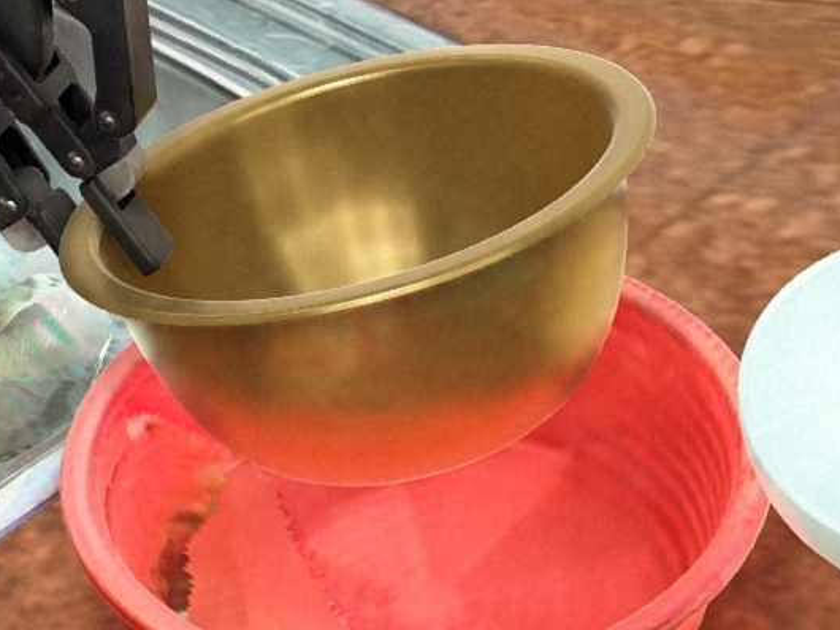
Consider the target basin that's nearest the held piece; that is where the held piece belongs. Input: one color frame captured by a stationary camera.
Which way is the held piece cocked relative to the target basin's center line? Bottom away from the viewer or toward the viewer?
Toward
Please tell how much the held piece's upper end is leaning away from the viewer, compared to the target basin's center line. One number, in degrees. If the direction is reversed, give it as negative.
13
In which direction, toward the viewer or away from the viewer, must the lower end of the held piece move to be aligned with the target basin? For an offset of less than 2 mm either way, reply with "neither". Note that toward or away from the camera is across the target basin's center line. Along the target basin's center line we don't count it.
neither
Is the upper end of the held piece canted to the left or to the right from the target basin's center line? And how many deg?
Left, 11°
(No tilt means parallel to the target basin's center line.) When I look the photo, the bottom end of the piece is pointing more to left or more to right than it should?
right
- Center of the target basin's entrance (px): (416, 448)
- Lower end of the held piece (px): (418, 406)
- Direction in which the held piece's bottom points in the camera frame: [0.23, 0.89, 0.40]
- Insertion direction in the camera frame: [0.03, 0.80, 0.60]
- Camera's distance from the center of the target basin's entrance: 131.4 cm
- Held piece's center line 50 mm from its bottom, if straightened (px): (412, 286)
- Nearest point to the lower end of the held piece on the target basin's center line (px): (413, 406)
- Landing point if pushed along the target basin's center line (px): (420, 448)
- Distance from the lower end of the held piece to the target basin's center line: 2 mm
